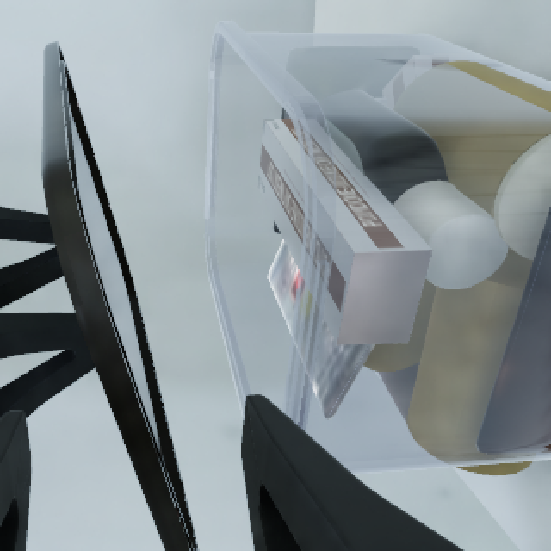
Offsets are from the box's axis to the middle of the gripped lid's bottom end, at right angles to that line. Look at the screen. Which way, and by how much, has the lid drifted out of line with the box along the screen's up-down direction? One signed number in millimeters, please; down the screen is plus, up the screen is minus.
+14 mm

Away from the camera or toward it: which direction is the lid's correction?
Away from the camera.

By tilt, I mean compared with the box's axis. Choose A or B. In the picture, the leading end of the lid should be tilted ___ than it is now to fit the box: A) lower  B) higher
A

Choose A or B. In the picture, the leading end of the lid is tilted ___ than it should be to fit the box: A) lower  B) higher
B

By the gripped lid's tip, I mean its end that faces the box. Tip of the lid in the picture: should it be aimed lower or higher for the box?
lower
